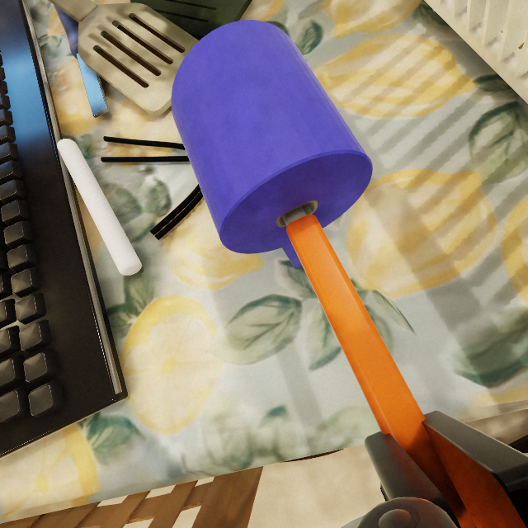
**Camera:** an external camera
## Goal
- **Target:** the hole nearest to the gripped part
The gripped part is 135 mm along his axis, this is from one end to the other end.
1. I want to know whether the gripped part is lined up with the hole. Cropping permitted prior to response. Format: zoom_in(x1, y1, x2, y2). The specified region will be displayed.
zoom_in(230, 170, 360, 300)
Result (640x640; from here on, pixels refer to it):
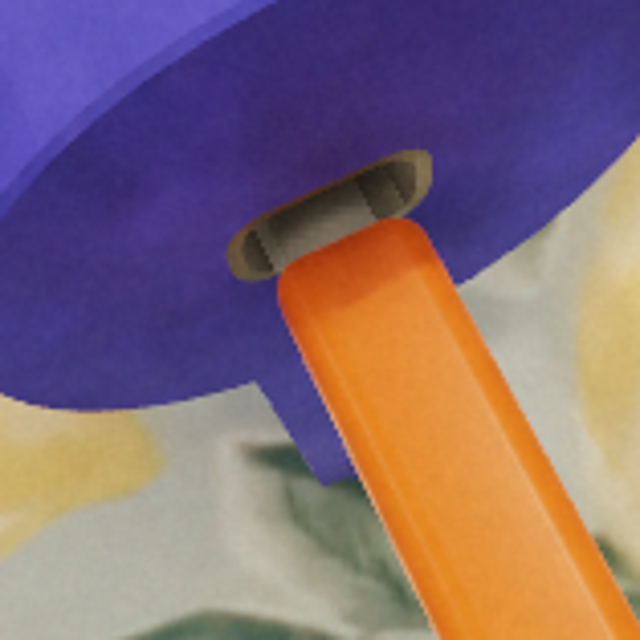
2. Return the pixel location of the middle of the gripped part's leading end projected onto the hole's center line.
(341, 240)
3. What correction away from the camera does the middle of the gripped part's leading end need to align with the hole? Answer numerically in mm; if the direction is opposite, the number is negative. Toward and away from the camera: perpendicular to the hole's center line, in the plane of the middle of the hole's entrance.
-1.5
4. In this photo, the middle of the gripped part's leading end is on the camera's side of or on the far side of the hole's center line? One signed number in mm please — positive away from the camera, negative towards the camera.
1.5
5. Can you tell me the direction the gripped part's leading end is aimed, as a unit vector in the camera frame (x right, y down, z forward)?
[-0.36, -0.86, 0.37]
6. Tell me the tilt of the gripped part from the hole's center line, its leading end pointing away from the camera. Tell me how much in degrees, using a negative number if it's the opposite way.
4.7
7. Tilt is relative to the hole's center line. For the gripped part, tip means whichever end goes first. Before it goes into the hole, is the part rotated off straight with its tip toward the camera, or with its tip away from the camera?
It's rotated with its tip away from the camera.
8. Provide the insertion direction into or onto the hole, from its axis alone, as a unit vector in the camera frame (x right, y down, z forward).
[-0.38, -0.88, 0.30]
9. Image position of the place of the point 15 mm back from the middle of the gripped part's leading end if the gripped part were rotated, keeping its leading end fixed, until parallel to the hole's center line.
(435, 436)
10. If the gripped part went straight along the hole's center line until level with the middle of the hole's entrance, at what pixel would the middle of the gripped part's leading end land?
(329, 228)
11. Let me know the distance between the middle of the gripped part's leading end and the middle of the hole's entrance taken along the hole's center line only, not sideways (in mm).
1.8
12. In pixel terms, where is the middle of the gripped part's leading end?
(340, 249)
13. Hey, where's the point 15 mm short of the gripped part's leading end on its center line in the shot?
(433, 432)
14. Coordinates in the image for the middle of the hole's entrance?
(330, 218)
